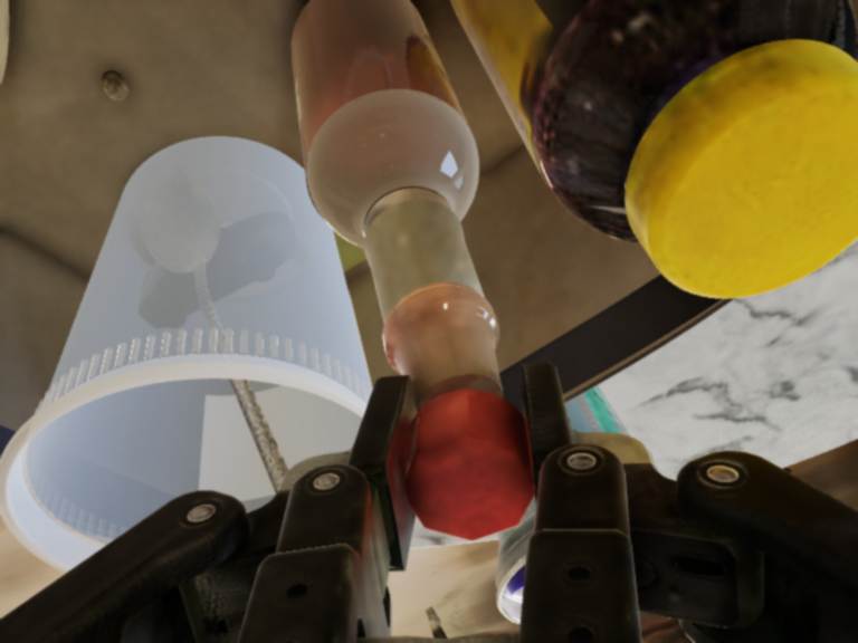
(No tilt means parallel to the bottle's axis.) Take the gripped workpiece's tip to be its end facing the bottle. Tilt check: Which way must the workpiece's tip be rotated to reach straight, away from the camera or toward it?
The tip must be rotated 16.4° toward the camera.
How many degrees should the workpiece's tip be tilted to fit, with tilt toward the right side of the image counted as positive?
-9.8°
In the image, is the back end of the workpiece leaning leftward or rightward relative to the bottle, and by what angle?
Leftward, 9.8°
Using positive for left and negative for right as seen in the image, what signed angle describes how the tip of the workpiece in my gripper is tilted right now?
-9.8°
